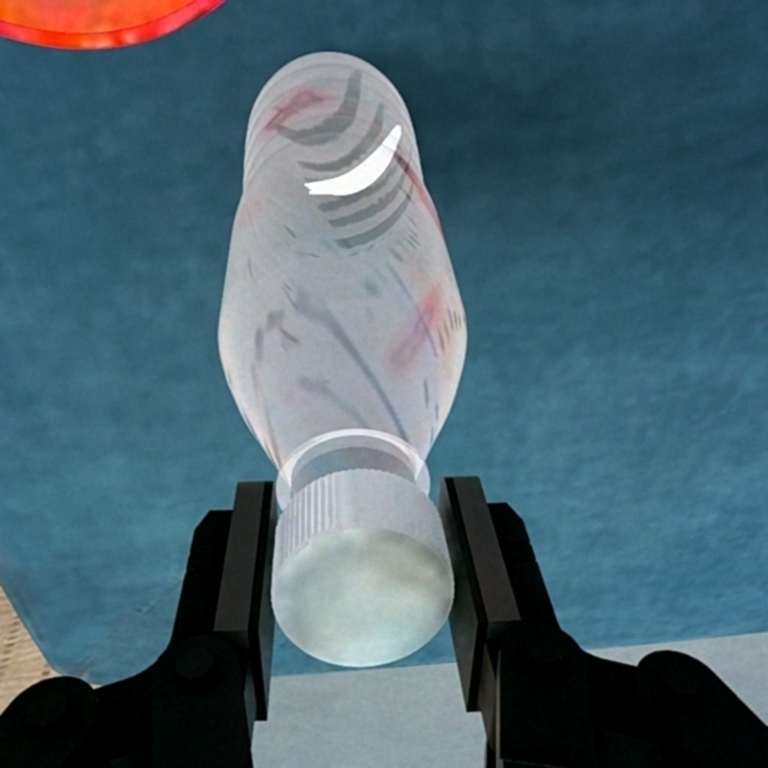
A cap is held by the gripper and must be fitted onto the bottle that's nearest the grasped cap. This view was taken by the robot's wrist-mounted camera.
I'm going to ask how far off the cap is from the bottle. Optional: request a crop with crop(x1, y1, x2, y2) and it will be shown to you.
crop(220, 390, 510, 680)
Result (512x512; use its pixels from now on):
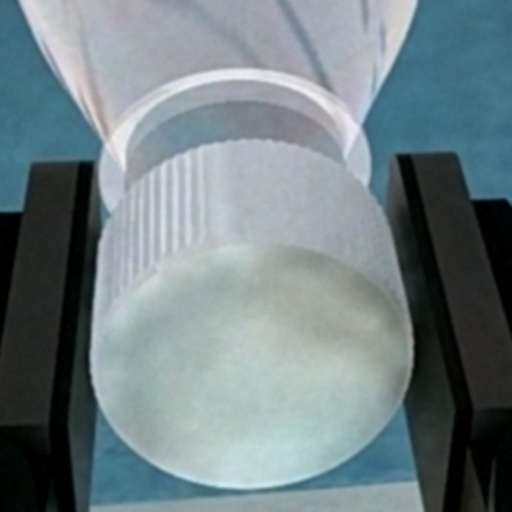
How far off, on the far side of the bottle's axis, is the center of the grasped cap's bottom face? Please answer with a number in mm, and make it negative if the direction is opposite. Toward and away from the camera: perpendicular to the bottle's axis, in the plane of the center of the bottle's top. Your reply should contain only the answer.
-0.1
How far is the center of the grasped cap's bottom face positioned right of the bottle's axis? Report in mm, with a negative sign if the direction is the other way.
0.5
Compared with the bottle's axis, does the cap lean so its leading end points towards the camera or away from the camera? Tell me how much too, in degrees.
Away, 14 degrees
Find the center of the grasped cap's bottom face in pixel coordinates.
(246, 264)
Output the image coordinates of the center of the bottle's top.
(236, 179)
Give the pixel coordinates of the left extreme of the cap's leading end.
(97, 275)
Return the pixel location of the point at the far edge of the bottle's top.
(242, 267)
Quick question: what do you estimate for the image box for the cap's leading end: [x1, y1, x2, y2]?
[96, 136, 393, 379]
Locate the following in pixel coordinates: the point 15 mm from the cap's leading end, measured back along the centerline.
(253, 355)
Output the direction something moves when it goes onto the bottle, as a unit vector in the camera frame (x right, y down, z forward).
[-0.08, -0.64, 0.77]
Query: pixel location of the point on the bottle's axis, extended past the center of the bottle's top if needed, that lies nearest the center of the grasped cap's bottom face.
(241, 265)
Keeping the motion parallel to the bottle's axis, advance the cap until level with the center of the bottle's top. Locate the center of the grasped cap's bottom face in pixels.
(240, 178)
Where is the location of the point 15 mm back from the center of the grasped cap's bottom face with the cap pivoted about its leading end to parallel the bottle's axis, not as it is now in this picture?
(254, 380)
